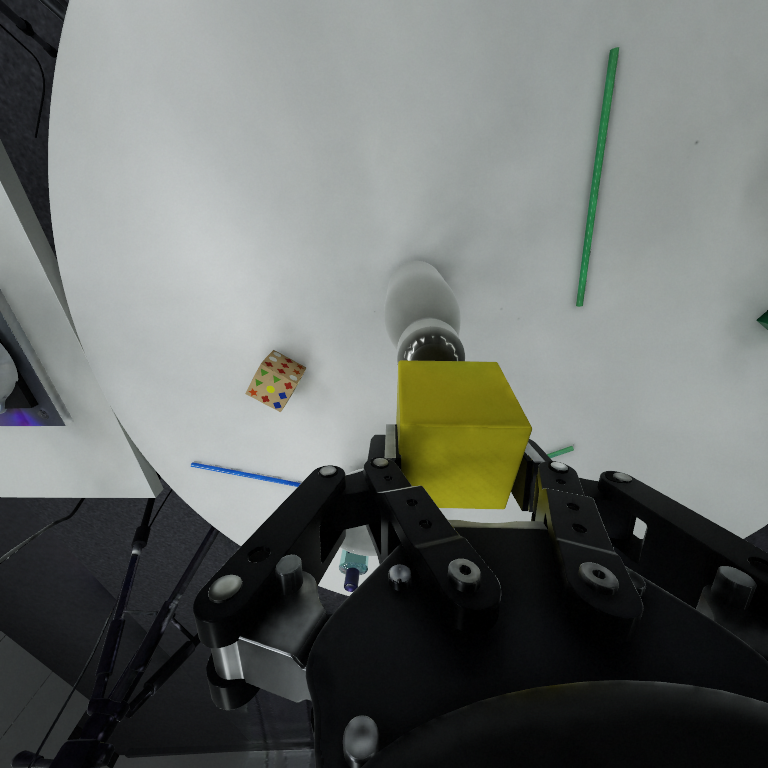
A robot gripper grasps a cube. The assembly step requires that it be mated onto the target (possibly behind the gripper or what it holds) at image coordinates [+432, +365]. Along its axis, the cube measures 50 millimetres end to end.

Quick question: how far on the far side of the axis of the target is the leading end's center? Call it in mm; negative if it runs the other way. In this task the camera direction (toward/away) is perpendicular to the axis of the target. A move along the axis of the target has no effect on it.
7.4
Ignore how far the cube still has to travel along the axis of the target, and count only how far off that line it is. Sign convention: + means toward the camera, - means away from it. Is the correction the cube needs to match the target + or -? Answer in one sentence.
The correction is +.
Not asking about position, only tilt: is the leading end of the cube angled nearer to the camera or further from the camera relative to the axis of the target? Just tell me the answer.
Nearer
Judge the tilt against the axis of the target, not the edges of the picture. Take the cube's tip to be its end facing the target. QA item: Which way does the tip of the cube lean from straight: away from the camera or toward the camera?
The tip leans 7° toward the camera.
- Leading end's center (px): (442, 399)
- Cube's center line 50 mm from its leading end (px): (458, 471)
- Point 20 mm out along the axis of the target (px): (435, 379)
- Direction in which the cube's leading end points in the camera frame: [0.02, -0.55, 0.83]
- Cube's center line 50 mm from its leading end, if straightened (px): (457, 460)
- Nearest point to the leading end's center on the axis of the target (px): (437, 388)
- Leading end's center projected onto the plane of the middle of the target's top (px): (437, 375)
